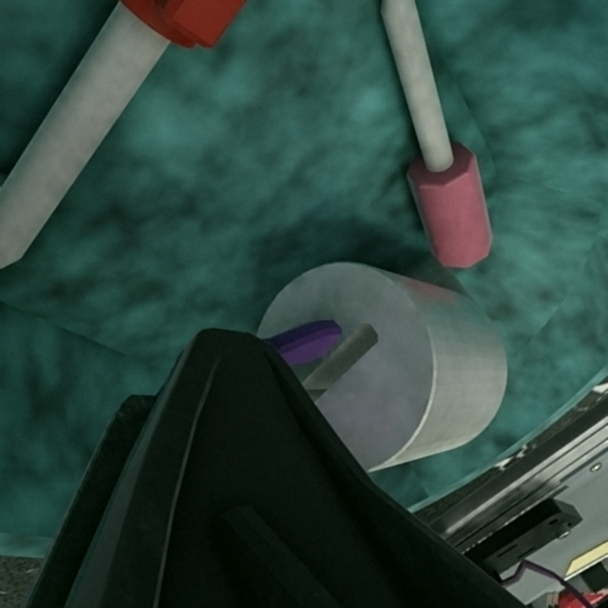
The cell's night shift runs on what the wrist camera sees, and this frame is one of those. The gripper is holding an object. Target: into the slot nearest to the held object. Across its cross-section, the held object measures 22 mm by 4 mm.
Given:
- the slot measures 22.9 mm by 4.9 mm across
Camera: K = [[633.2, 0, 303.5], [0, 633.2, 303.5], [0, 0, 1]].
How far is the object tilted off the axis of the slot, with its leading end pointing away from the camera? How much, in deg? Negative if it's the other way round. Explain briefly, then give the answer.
If it were straight, the object would be seen about 33° from end-on
It's seen about 34° from end-on
Its back end leans 34 - 33 = 1° away from the camera, so its leading end points toward the camera
So: -1
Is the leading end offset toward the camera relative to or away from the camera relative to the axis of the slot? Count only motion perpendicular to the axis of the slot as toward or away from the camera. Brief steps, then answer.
Leading end at (307, 363), slot at (334, 366)
Gap along the axis ≈ 3.4 mm
Pushed straight in, it lands at (317, 363)
Its miss has a component of 17.5 px away from the camera
Scale that way ≈ 4.24 px/mm
Offset = 17.5 / 4.24 = 4.1 mm
So: Away
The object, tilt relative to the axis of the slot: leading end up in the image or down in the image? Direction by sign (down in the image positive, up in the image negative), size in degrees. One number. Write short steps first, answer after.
Leading end at (307, 363)
10 mm back along its center line: (278, 368)
If it were straight, that would be at (278, 363)
The difference has a component of 5.6 px down in the image
At about 5.41 px/mm, that's 5.6 / 5.41 = 1.0 mm
Its back end leans asin(1.0 / 10) = 6° that way, so its leading end points up in the image
So: -6
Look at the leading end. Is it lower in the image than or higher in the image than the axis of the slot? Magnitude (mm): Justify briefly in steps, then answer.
Leading end at (307, 363), slot at (334, 366)
Gap along the axis ≈ 3.4 mm
Pushed straight in, it lands at (317, 363)
Its miss has a component of 2.6 px up in the image
Scale that way ≈ 4.98 px/mm
Offset = 2.6 / 4.98 = 0.5 mm
So: Higher, 0.5 mm
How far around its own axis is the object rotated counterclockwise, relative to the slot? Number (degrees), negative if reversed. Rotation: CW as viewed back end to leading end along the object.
5
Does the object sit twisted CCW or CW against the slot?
It sits twisted 5° CCW.
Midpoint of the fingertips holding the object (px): (122, 382)
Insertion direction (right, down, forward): [0.55, 0.09, 0.83]
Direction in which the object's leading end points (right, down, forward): [0.55, -0.01, 0.83]
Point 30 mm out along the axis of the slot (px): (239, 365)
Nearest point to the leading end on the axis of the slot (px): (325, 366)
